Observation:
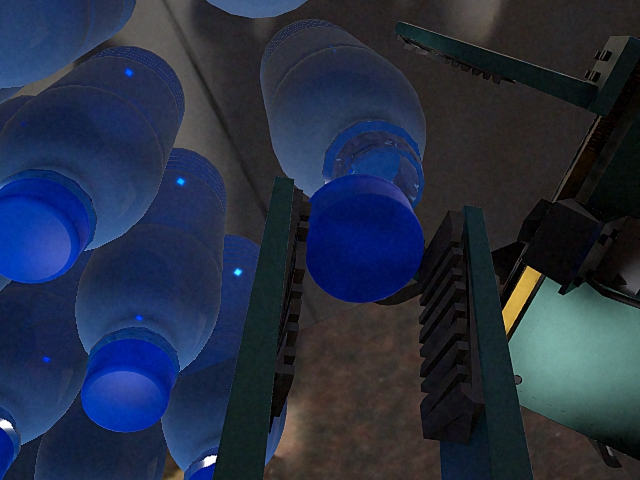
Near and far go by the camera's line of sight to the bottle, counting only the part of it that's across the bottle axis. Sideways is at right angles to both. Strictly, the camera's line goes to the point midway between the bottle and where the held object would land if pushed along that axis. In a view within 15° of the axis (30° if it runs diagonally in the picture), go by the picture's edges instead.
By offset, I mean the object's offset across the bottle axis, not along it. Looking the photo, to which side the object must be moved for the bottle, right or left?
Right
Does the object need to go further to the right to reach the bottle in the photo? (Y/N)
Y
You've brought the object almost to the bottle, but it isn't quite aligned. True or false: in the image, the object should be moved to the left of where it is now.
False
